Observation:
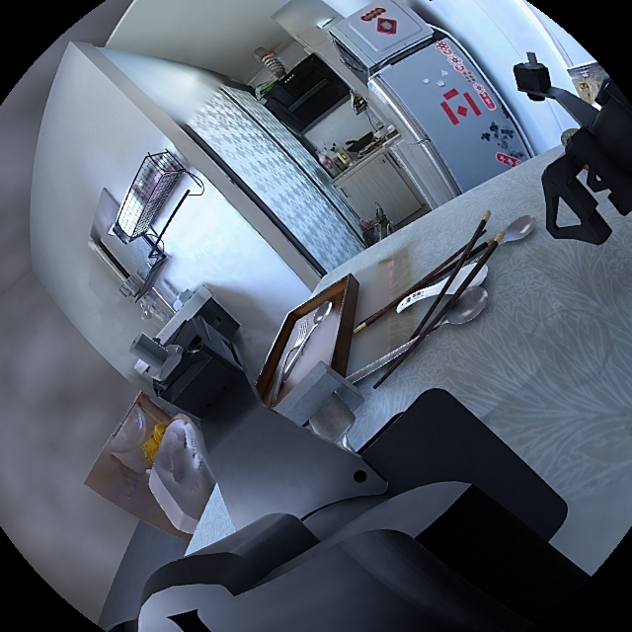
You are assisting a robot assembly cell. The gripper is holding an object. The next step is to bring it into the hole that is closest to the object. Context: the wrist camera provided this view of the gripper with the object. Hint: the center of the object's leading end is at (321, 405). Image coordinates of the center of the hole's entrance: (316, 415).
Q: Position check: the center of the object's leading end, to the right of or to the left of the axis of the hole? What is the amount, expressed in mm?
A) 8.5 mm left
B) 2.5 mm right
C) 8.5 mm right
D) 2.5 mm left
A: C

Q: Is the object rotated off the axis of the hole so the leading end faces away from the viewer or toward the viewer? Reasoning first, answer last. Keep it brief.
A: Leading end at (321, 405)
50 mm back along its center line: (343, 435)
If it were straight, that would be at (336, 440)
The difference has a component of 1.8 px toward the viewer
At about 0.83 px/mm, that's 1.8 / 0.83 = 2.2 mm
Its tail end leans asin(2.2 / 50) = 3° that way, so its leading end points away from the viewer
Answer: away

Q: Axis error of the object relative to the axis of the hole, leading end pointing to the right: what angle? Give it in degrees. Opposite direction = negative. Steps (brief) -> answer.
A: Leading end at (321, 405)
50 mm back along its center line: (343, 435)
If it were straight, that would be at (336, 440)
The difference has a component of 8.5 px to the right
At about 1.26 px/mm, that's 8.5 / 1.26 = 6.7 mm
Its tail end leans asin(6.7 / 50) = 8° that way, so its leading end points to the left
Answer: -8

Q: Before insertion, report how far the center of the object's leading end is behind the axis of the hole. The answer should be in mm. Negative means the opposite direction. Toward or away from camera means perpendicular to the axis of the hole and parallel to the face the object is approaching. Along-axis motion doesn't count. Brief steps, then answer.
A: Leading end at (321, 405), hole at (316, 415)
Gap along the axis ≈ 5.6 mm
Pushed straight in, it lands at (320, 402)
Its miss has a component of 10.5 px toward the viewer
Scale that way ≈ 0.78 px/mm
Offset = 10.5 / 0.78 = 13.5 mm
Answer: -13.5
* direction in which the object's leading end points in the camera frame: [-0.33, -0.19, 0.93]
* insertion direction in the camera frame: [-0.21, -0.28, 0.94]
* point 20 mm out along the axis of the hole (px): (320, 428)
